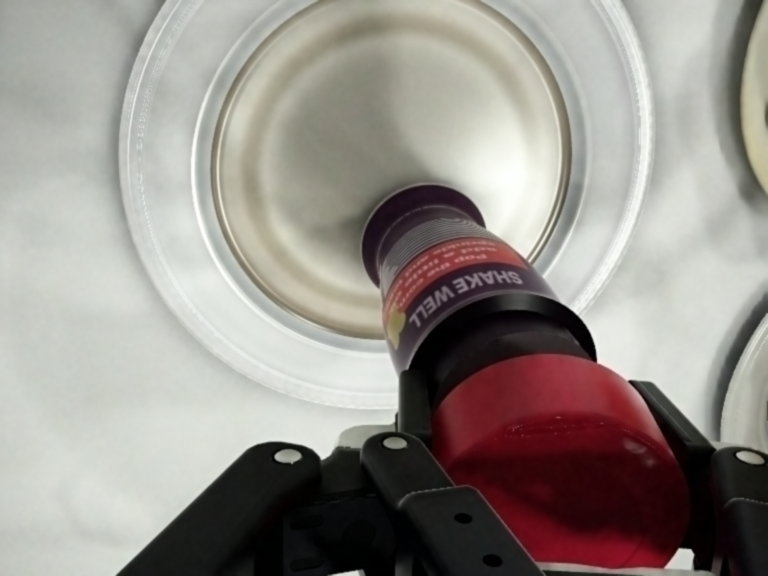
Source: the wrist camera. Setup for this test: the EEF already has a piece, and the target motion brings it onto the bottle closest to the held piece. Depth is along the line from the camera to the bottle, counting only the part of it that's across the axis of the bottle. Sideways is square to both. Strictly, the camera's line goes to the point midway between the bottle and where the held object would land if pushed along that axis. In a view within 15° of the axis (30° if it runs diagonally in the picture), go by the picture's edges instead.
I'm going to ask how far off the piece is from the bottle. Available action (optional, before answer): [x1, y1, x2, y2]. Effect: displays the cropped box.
[330, 236, 670, 576]
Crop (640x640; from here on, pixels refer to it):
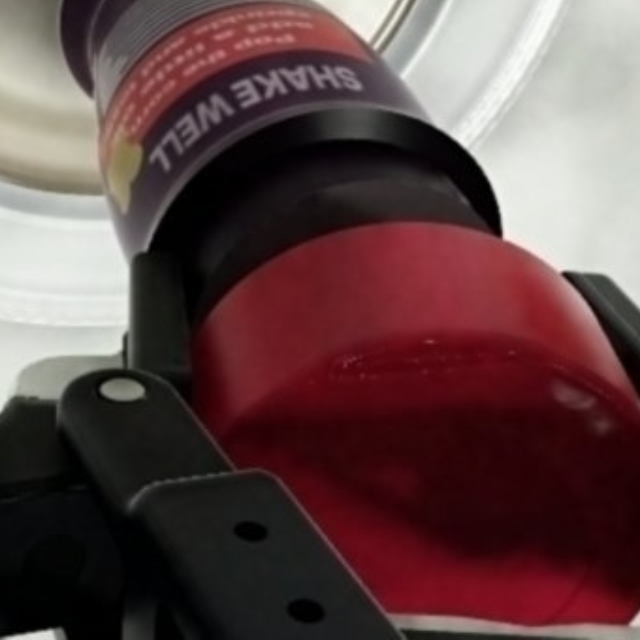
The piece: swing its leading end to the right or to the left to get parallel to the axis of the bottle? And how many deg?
Left, 9 degrees
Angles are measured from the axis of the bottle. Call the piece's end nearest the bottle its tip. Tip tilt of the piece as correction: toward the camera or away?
As correction, the tip should be tilted 6° toward the camera.
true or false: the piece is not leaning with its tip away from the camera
false
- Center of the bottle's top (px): (352, 326)
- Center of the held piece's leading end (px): (390, 405)
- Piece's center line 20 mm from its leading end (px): (426, 532)
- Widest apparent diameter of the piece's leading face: 436 px
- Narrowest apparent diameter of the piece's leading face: 344 px
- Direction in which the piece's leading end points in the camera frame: [0.03, -0.42, 0.91]
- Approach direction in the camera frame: [-0.15, -0.43, 0.89]
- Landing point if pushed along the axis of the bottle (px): (347, 328)
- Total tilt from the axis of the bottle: 11 degrees
